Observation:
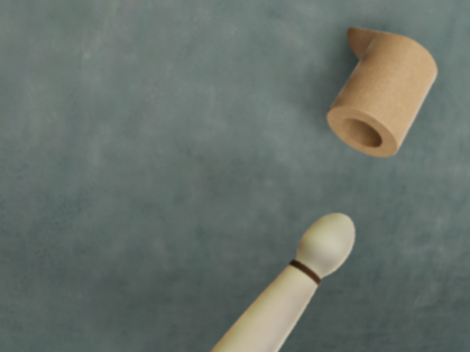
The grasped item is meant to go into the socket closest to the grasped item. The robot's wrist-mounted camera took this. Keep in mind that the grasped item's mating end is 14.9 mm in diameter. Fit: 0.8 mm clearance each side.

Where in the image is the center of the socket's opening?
(361, 133)
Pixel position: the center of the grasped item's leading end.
(347, 216)
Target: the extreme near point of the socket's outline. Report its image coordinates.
(366, 123)
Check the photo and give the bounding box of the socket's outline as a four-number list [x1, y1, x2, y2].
[341, 118, 382, 147]
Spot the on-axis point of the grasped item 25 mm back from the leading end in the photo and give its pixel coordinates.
(300, 279)
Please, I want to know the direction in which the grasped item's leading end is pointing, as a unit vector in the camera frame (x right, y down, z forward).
[0.58, -0.73, 0.36]
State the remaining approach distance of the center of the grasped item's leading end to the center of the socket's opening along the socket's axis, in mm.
33 mm
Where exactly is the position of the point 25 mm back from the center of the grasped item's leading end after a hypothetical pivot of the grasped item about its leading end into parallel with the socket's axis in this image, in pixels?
(308, 284)
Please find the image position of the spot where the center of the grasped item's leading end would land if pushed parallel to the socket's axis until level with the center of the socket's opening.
(391, 135)
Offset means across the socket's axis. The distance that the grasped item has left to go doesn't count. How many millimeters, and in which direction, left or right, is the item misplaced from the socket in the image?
10 mm, right
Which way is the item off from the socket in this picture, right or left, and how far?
Right, 10 mm
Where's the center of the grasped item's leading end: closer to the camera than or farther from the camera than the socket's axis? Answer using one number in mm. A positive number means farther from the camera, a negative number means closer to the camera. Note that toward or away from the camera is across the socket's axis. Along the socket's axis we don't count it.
-10
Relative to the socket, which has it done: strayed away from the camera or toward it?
toward
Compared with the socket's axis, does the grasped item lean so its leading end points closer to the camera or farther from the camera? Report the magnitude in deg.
2 deg closer
